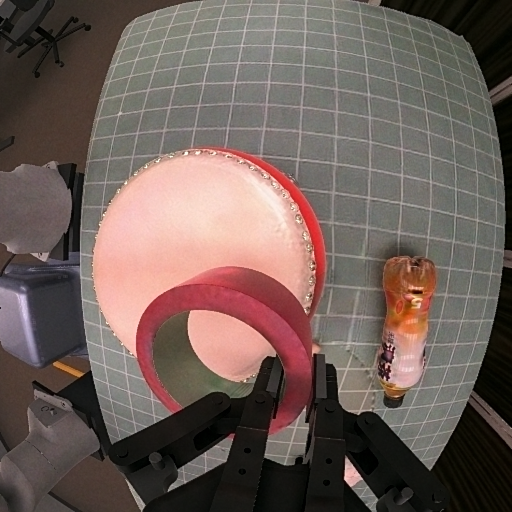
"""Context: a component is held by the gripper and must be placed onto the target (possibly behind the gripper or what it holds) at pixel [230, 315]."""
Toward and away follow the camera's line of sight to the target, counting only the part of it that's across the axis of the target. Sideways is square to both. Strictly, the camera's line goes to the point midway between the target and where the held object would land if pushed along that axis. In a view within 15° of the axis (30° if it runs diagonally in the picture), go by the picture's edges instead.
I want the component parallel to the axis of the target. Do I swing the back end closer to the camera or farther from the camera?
closer
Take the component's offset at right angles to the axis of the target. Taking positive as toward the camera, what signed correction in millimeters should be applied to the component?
+2.8 mm
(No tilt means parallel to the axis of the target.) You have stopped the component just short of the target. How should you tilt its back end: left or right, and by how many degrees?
Right, 3°
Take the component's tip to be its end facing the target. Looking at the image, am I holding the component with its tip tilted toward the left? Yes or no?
No
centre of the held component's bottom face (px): [236, 338]
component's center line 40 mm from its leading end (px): [217, 370]
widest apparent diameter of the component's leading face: 146 px
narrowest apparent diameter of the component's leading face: 122 px
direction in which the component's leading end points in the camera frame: [0.21, -0.16, 0.97]
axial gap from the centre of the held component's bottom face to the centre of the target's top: 24.3 mm
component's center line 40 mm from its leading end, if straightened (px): [223, 365]
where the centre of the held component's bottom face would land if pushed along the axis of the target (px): [242, 326]
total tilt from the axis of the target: 7°
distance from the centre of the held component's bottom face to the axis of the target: 12.9 mm
